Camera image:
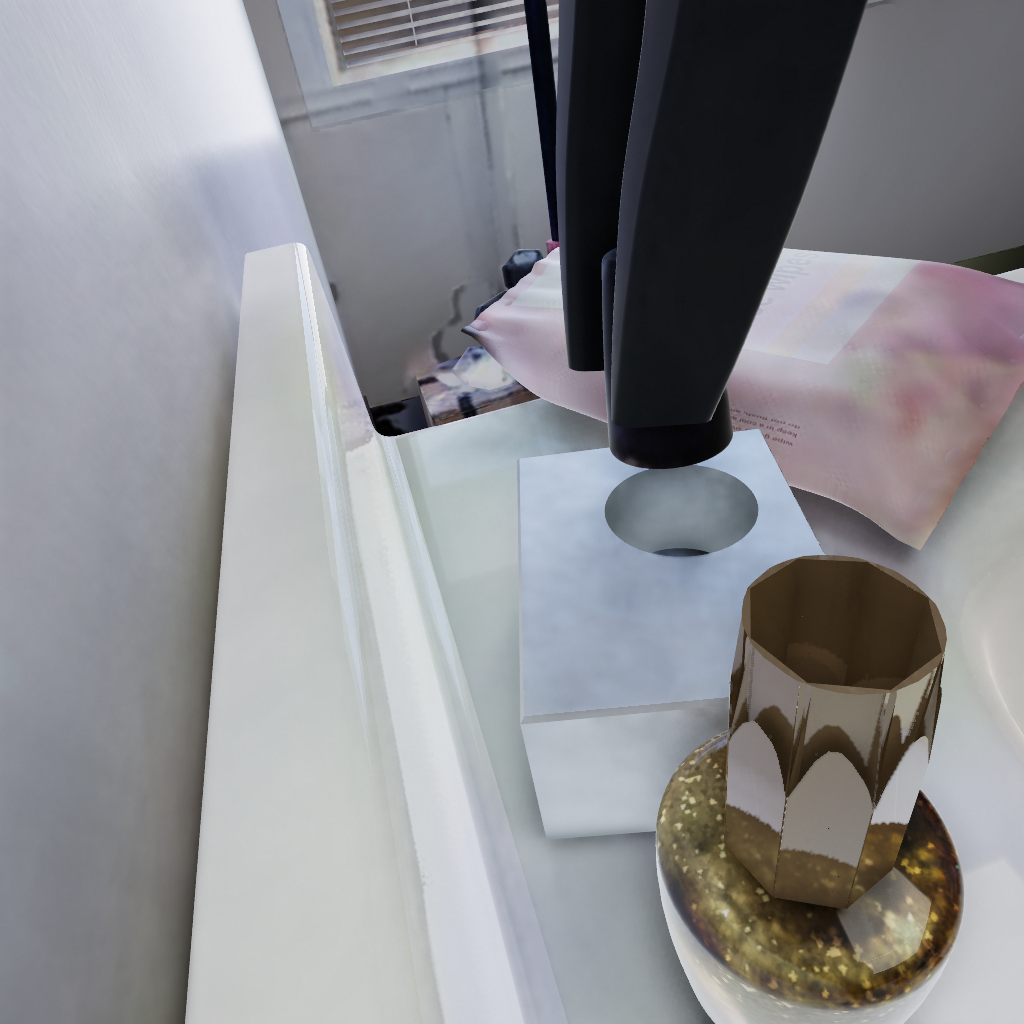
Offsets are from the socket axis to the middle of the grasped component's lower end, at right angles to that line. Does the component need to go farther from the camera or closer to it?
Closer to the camera, by 11 mm.

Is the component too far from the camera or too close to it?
Too far from the camera, by 11 mm.

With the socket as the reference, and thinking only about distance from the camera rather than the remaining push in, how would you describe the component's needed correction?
Closer to the camera

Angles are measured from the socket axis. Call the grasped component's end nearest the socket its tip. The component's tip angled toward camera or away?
toward

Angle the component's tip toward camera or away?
away

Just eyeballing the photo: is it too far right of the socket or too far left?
It's too far left.

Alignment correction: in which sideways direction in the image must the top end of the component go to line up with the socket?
Right
